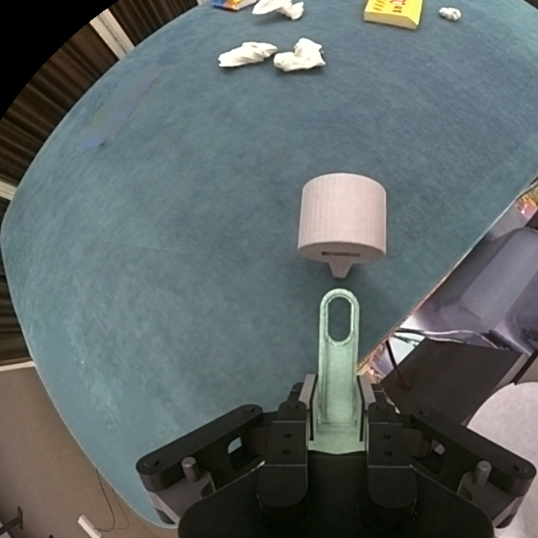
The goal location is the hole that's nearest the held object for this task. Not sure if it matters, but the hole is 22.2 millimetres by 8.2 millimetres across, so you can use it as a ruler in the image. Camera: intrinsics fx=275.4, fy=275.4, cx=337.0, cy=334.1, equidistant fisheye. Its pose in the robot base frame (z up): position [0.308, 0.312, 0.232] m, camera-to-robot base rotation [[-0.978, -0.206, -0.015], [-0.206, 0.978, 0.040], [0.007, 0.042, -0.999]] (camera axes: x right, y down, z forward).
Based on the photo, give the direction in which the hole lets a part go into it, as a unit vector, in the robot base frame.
[0.16, -0.99, 0.00]

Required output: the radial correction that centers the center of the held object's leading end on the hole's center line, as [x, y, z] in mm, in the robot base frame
[0.1, 0.0, -6.0]

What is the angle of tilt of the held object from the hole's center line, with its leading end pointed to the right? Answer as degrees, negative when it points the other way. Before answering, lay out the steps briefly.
Leading end at (340, 288)
50 mm back along its center line: (337, 378)
If it were straight, that would be at (336, 383)
The difference has a component of 1.0 px to the right
At about 1.82 px/mm, that's 1.0 / 1.82 = 0.5 mm
Its back end leans asin(0.5 / 50) = 1° that way, so its leading end points to the left
Answer: -1

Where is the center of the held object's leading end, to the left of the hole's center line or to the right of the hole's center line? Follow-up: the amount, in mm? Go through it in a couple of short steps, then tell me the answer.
Leading end at (340, 288), hole at (341, 254)
Gap along the axis ≈ 20.4 mm
Pushed straight in, it lands at (341, 251)
Its miss has a component of 0.2 px to the right
Scale that way ≈ 1.84 px/mm
Offset = 0.2 / 1.84 = 0.1 mm
Answer: Right, 0.1 mm

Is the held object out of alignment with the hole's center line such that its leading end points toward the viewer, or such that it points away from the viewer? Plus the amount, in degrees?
Toward, 10 degrees

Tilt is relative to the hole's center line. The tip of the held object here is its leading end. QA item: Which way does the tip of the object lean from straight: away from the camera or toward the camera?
The tip leans 10° toward the camera.
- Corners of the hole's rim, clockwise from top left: (321, 251), (362, 253), (360, 257), (321, 255)
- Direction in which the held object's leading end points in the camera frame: [0.03, -0.98, -0.22]
